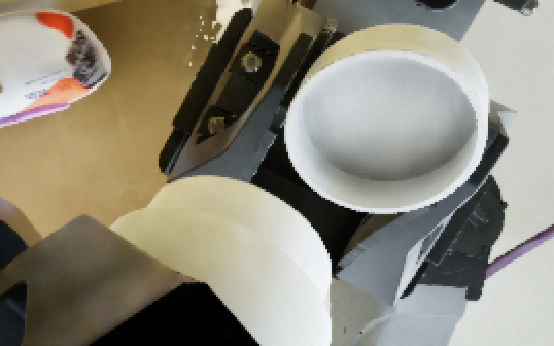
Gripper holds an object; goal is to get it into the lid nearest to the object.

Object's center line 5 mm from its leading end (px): (220, 277)
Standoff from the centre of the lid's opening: 35.4 mm
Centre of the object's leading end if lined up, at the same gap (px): (336, 276)

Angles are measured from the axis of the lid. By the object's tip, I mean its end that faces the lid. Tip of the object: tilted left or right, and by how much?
Right by 2°

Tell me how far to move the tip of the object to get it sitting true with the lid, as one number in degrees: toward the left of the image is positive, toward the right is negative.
2°
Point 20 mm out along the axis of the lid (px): (356, 208)

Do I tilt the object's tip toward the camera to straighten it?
No.

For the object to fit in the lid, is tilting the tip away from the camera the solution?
Yes
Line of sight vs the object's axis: 52°
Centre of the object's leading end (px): (233, 253)

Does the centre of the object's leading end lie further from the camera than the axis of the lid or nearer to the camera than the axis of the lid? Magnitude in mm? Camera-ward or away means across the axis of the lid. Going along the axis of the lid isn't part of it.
3.1 mm further

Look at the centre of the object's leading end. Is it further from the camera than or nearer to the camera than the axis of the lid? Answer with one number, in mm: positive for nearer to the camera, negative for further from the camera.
-3.1
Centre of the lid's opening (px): (377, 140)
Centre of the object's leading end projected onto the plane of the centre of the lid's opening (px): (293, 130)
